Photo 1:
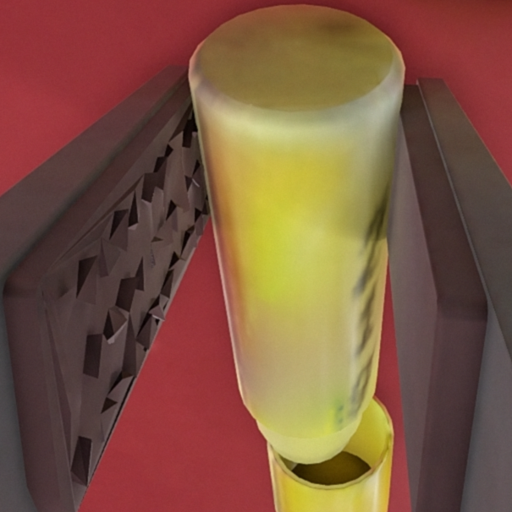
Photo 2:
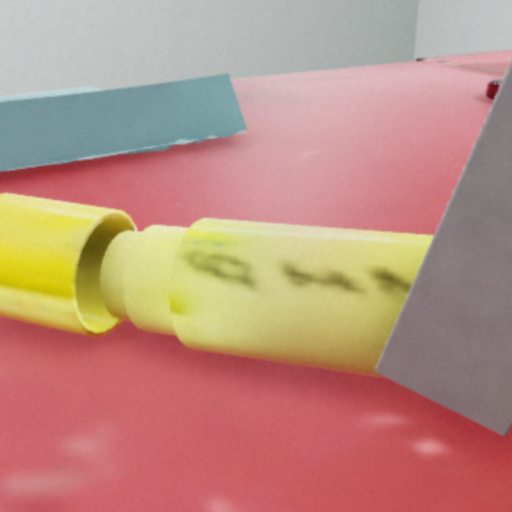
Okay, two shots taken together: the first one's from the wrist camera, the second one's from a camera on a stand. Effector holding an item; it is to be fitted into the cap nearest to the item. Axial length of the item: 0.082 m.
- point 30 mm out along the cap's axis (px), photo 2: (257, 300)
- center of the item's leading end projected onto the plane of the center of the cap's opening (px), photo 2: (120, 274)
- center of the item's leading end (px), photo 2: (126, 275)

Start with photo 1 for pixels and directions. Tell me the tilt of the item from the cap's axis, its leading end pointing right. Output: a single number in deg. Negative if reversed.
-1

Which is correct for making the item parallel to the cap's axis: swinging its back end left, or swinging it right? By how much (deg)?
left, 1°
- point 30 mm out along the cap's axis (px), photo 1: (328, 331)
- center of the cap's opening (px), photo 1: (330, 433)

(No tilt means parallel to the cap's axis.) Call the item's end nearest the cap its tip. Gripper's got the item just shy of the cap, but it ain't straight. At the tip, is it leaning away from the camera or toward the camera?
Away
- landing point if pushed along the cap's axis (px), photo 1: (309, 424)
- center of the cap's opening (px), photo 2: (108, 273)
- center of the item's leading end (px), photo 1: (309, 420)
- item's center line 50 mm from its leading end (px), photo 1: (303, 246)

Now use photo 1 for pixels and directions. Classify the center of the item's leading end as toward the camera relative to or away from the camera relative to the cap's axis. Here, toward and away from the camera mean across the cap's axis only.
away
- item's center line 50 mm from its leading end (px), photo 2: (380, 303)

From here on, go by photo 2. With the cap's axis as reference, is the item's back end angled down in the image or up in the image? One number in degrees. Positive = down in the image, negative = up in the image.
-3
